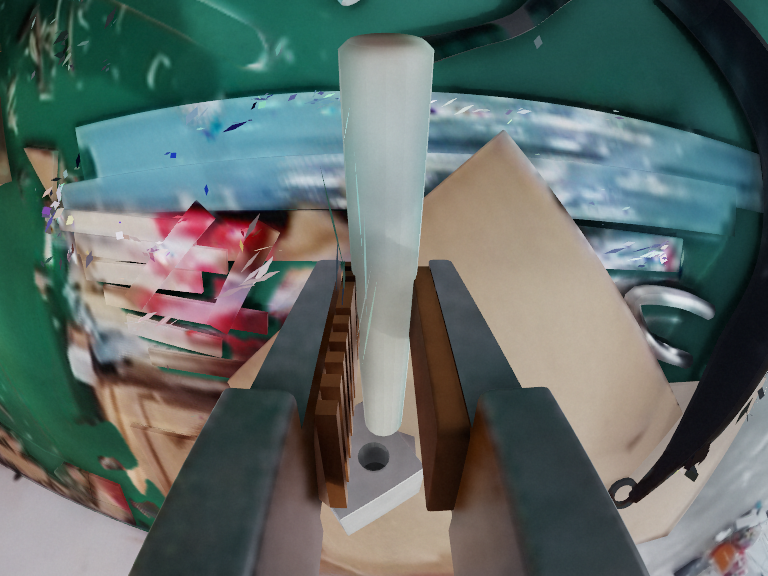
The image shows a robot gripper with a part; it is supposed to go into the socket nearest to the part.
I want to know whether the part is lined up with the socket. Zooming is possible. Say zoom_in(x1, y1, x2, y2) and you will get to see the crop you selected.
zoom_in(280, 310, 480, 510)
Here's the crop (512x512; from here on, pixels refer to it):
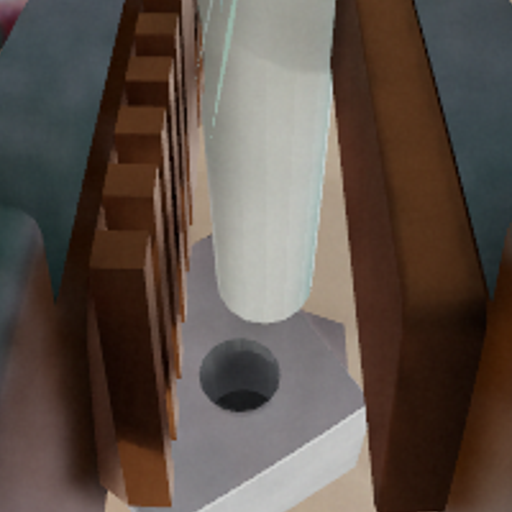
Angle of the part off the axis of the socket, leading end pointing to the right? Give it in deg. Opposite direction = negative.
0
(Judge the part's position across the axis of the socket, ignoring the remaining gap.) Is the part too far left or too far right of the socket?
right
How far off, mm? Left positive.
-4 mm
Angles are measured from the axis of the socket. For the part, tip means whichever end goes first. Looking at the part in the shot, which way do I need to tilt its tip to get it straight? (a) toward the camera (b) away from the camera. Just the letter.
a
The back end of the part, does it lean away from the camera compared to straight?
No
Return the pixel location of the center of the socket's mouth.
[239, 374]
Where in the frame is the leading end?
[264, 283]
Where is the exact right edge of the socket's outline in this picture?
[280, 373]
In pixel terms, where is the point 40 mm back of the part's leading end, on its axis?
[266, 87]
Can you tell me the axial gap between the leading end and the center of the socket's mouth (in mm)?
31 mm
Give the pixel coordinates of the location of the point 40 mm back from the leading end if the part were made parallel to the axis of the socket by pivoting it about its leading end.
[262, 65]
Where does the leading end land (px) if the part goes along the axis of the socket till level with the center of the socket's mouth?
[265, 377]
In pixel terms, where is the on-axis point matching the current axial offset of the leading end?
[233, 279]
